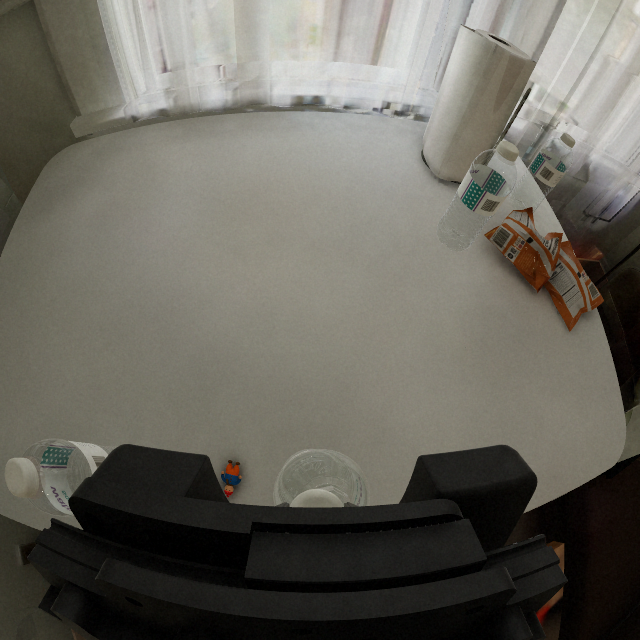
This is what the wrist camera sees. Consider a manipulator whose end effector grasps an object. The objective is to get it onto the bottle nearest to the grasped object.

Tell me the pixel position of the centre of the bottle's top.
(329, 508)
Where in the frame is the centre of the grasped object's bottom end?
(316, 515)
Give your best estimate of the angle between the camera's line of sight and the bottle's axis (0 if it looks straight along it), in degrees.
13
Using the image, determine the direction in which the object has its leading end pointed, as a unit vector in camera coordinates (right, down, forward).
[-0.01, 0.47, 0.88]
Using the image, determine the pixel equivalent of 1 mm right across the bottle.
1.9
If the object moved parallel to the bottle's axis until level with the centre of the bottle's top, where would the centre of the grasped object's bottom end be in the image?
(316, 513)
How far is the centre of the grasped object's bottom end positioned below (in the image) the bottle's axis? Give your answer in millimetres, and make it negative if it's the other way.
2.8
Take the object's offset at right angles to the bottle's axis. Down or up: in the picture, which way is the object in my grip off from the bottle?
down
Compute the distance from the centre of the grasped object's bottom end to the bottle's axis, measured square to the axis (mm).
7.6
